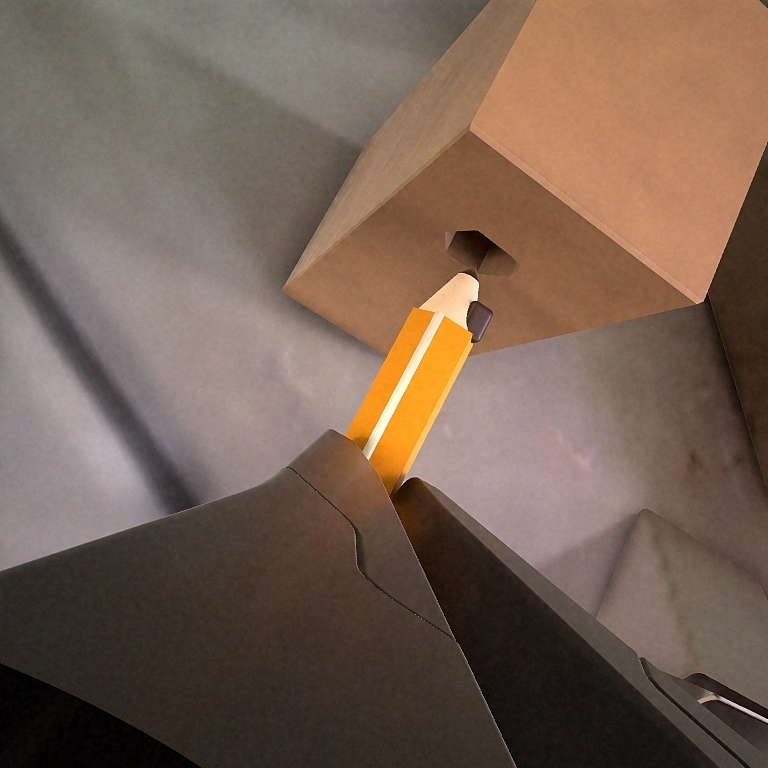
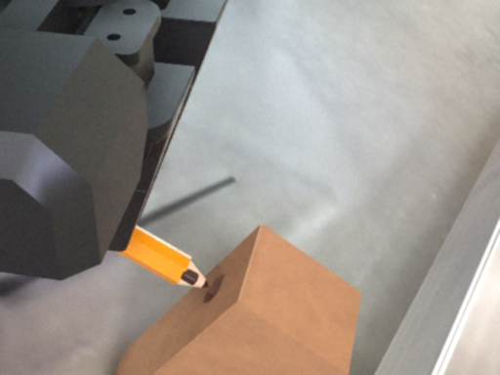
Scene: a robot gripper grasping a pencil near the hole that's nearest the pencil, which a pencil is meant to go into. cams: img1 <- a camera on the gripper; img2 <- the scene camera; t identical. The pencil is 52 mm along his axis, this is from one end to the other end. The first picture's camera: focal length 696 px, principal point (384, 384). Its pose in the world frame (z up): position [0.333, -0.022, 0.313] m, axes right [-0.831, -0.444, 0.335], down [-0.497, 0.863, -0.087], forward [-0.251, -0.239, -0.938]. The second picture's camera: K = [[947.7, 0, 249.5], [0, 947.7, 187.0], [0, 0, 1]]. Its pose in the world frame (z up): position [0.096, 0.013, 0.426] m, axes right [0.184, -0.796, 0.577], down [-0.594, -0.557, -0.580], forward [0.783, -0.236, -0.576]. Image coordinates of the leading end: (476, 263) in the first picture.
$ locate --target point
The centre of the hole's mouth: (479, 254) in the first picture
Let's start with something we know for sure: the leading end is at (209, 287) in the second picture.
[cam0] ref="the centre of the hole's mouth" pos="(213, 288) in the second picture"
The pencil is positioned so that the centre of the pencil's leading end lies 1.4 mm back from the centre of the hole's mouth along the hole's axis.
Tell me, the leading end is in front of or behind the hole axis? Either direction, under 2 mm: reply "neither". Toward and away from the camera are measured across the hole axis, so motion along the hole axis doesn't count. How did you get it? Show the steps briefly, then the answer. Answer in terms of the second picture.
The second picture: leading end at (209, 287), hole at (213, 288)
The first picture: leading end at (476, 263), hole at (479, 254)
Let g be the gap along the axis, d the offset away from the second picture's camera, and s the offset downward in the second picture
s ≈ 0.2 mm
In the second picture it looks 1.3 mm out along the axis: 0.96 g + 0.26 d = 1.3
In the first picture it looks 0.2 mm across the axis (right is positive): -0.9 d + 0.43 s = 0.2
Solving: g = 1.4 mm, d = -0.1 mm
Answer: neither
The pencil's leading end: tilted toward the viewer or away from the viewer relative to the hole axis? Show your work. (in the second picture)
If it were straight, the pencil would be seen about 75° from end-on
It's seen about 78° from end-on
Its tail end leans 78 - 75 = 3° away from the viewer, so its leading end points toward the viewer
Answer: Toward
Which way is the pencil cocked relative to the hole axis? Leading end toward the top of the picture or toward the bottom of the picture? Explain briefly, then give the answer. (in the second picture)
Leading end at (209, 287)
20 mm back along its center line: (154, 255)
If it were straight, that would be at (157, 252)
The difference has a component of 4.2 px toward the bottom of the picture
At about 3.26 px/mm, that's 4.2 / 3.26 = 1.3 mm
Its tail end leans asin(1.3 / 20) = 4° that way, so its leading end points toward the top of the picture
Answer: Up
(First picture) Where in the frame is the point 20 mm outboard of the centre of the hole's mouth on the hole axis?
(416, 380)
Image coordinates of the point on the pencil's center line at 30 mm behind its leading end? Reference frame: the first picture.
(374, 458)
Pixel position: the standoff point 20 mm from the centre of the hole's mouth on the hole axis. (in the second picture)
(161, 254)
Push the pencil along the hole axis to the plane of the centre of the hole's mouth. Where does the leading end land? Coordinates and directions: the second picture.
(213, 289)
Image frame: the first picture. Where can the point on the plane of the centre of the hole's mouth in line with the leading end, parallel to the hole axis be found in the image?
(480, 255)
